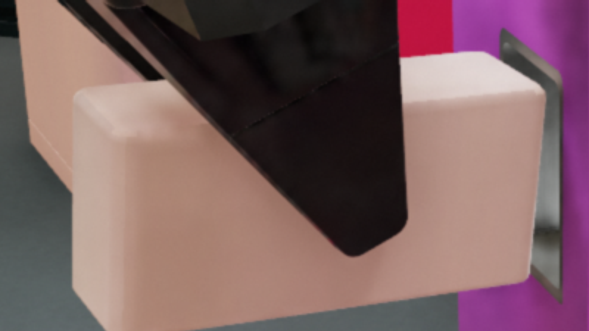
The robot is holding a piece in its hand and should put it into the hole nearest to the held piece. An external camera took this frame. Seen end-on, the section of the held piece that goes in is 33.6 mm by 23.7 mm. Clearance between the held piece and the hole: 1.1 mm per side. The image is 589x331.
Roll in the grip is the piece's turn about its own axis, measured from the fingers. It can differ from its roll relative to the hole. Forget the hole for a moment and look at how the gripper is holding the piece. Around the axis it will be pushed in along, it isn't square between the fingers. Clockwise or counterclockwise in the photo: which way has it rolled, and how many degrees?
clockwise, 3 degrees
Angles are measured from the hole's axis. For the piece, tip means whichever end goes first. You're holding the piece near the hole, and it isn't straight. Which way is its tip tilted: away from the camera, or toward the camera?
away
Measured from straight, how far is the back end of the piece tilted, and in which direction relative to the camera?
10°, toward the camera
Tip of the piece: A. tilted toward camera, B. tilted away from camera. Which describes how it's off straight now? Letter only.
B
